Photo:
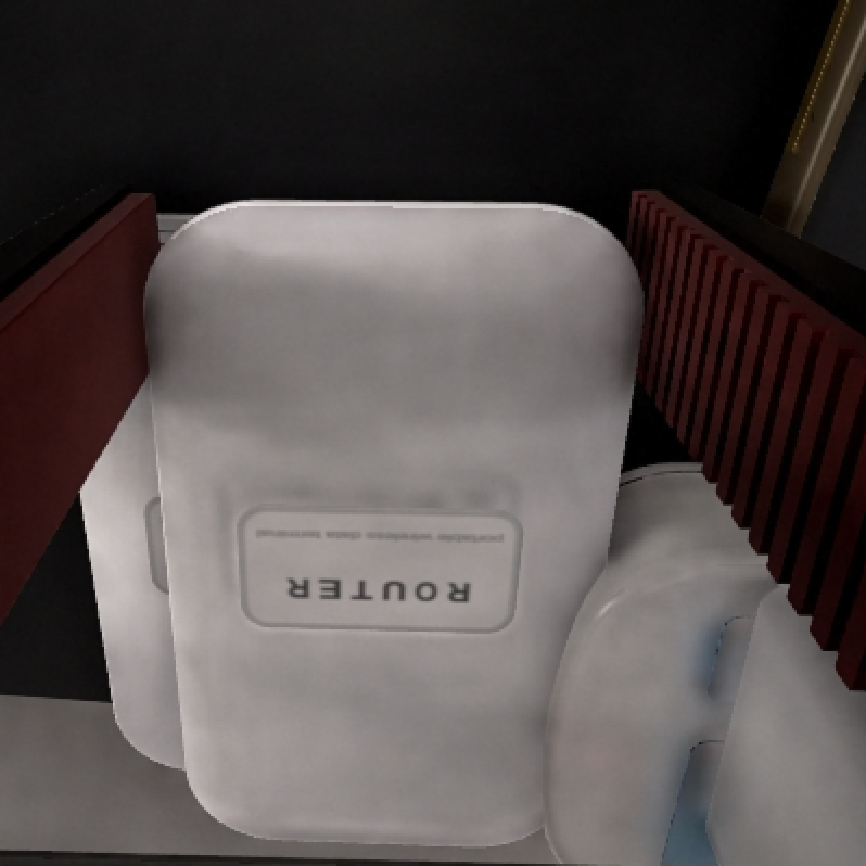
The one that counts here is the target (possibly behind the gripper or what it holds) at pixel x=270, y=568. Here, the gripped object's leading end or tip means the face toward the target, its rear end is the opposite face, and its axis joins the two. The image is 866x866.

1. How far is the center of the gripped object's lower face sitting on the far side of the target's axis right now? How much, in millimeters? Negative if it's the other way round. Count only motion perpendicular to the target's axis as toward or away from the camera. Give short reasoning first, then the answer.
Leading end at (383, 576), target at (270, 568)
Gap along the axis ≈ 14.5 mm
Pushed straight on, it lands at (382, 518)
Its miss has a component of 58.5 px closer to the camera
Scale that way ≈ 4.87 px/mm
Offset = 58.5 / 4.87 = 12.0 mm
Answer: -12.0

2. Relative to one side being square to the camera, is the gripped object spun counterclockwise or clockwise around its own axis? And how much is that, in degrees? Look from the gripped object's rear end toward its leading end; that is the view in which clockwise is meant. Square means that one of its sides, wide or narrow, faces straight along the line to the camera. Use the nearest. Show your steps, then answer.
Across its leading end, its midline runs from (168, 570) to (601, 581)
Square to the camera, that would run from (169, 577) to (602, 575)
So it's rolled about 2° clockwise
Answer: clockwise, 2°

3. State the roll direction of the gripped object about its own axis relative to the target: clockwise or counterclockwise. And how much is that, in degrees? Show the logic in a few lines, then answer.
Across its leading end, its midline runs from (168, 570) to (601, 581)
Matched to the target, that would run from (168, 569) to (601, 582)
So it's rolled about 0°
Answer: 0°

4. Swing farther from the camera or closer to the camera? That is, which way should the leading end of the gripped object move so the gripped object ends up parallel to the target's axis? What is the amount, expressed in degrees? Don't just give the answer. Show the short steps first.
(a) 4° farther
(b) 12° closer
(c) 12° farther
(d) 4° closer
Leading end at (383, 576)
10 mm back along its center line: (383, 619)
If it were straight, that would be at (384, 623)
The difference has a component of 3.8 px closer to the camera
At about 5.6 px/mm, that's 3.8 / 5.6 = 0.7 mm
Its rear end leans asin(0.7 / 10) = 4° that way, so its leading end points farther from the camera
Answer: d

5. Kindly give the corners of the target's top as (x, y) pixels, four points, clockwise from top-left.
(55, 272), (465, 279), (425, 781), (133, 771)

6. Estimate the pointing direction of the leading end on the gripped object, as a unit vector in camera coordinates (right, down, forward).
[0.04, -0.41, 0.91]

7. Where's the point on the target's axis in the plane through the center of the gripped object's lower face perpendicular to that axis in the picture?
(260, 628)
